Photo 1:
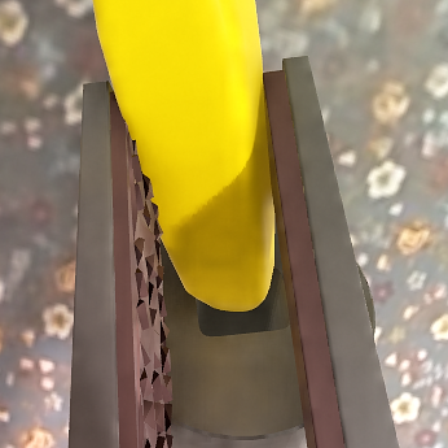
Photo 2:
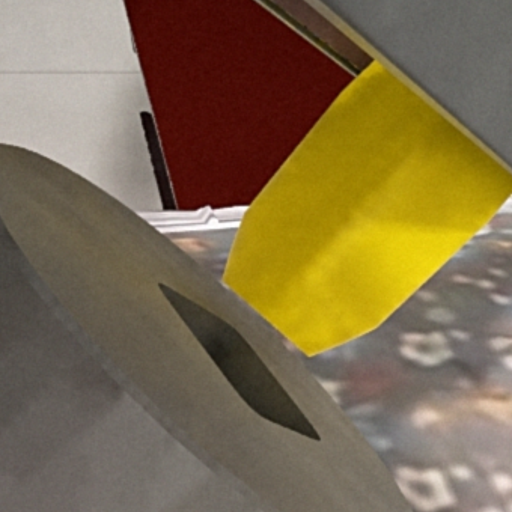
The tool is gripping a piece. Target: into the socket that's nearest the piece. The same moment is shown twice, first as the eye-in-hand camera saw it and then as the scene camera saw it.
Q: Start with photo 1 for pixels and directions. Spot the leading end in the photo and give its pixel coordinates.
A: (233, 290)

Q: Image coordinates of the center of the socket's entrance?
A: (242, 300)

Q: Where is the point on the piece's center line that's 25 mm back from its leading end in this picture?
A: (217, 209)

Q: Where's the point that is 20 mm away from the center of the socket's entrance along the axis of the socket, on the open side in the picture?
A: (248, 246)

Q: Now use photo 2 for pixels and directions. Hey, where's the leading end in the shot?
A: (265, 319)

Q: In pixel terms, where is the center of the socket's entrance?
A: (243, 365)

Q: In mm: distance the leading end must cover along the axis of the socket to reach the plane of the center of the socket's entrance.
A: 5.0 mm

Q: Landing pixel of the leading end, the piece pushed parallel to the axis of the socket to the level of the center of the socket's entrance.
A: (231, 350)

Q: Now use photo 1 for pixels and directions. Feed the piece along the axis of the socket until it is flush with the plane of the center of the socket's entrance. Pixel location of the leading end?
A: (232, 302)

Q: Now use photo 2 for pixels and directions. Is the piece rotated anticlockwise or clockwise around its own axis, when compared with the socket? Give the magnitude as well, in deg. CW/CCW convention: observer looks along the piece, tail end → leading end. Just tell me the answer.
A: 19 degrees clockwise

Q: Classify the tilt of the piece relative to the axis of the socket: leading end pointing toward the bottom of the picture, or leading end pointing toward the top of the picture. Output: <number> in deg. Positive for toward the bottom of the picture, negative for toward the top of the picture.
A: 4

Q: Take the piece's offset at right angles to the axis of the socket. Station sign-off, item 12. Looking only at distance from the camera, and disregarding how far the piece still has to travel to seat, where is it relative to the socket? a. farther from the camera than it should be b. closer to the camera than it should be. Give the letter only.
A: a

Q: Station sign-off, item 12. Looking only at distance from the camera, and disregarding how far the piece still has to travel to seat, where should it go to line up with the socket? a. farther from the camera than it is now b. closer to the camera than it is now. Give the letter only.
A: b

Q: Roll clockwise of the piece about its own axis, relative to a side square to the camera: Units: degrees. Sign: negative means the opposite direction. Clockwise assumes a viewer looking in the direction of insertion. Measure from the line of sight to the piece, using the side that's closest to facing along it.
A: -35

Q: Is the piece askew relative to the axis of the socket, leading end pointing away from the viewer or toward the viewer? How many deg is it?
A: 9 degrees toward

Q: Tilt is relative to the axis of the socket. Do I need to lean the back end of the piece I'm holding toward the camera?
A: Yes.

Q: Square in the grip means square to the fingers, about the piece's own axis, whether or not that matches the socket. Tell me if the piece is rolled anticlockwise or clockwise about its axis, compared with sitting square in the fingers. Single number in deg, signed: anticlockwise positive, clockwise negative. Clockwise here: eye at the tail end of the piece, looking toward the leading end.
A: -16

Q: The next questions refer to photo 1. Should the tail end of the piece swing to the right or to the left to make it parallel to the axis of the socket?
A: right

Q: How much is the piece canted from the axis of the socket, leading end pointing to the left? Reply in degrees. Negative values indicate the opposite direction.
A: -9
